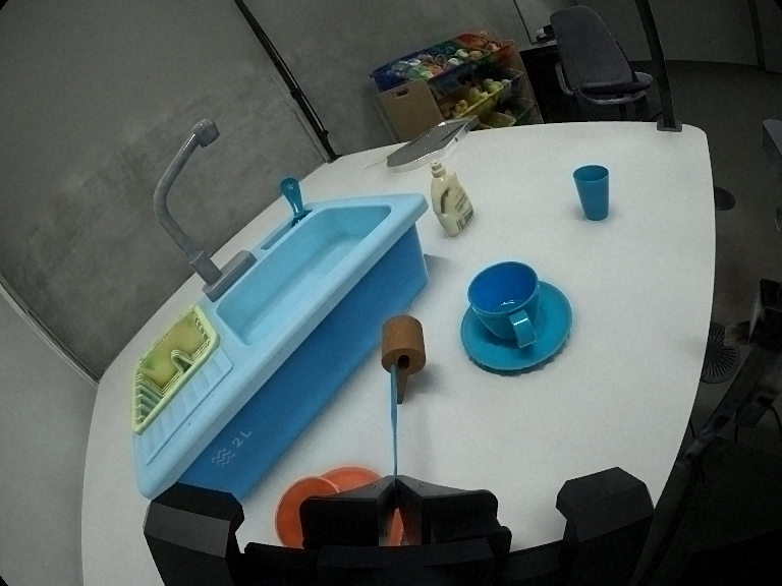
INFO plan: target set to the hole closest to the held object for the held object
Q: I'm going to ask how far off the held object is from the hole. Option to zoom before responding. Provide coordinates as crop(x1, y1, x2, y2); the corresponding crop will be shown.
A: crop(350, 340, 460, 450)
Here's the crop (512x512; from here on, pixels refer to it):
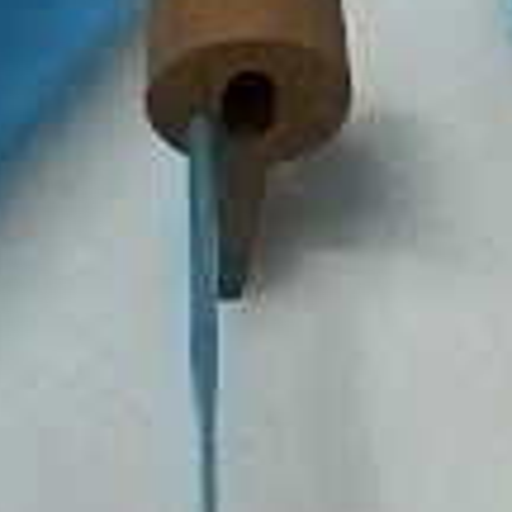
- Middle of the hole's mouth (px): [249, 106]
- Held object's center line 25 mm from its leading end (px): [202, 256]
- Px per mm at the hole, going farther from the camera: 4.0
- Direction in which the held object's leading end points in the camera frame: [-0.01, -0.63, 0.78]
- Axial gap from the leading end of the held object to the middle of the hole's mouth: 1.6 mm
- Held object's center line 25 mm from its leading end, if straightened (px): [202, 255]
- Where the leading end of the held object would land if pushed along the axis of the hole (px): [199, 114]
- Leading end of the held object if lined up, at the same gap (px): [249, 114]

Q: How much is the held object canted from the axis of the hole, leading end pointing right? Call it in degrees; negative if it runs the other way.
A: 0

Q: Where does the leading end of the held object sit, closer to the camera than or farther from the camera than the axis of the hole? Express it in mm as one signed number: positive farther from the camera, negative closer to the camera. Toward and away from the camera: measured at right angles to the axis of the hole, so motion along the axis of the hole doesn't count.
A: 1.4

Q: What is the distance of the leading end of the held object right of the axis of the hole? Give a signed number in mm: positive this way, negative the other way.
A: -7.8

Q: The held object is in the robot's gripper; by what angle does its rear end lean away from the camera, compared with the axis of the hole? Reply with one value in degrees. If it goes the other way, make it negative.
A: 0
